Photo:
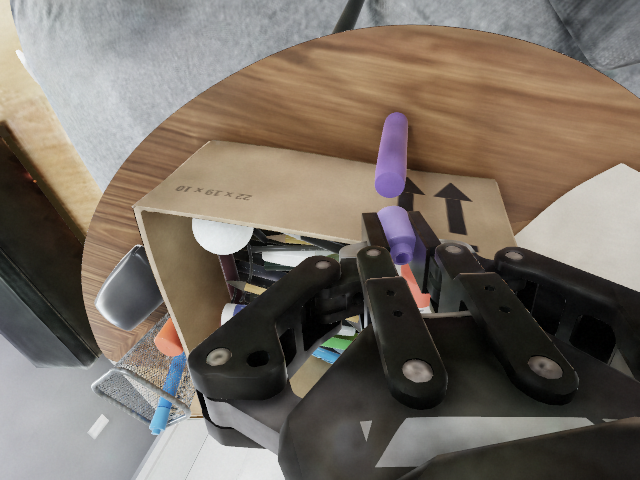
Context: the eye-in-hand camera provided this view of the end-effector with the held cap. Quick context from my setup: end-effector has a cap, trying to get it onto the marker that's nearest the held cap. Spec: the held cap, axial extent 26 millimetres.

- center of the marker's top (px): (389, 185)
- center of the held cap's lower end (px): (390, 218)
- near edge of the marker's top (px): (391, 171)
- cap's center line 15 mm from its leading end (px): (396, 240)
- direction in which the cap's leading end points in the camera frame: [-0.03, -0.70, 0.71]
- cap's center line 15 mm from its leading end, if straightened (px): (388, 237)
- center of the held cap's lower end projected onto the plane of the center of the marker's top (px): (394, 190)
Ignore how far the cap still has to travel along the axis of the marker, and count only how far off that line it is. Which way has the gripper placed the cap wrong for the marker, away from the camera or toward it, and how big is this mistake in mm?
Away from the camera, 2.5 mm.
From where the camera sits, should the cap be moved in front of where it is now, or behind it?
in front
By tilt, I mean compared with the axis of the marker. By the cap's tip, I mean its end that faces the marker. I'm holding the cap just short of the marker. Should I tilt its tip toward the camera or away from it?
Away from the camera.
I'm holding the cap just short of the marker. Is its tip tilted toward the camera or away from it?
Toward the camera.
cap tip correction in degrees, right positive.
15
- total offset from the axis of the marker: 3.9 mm
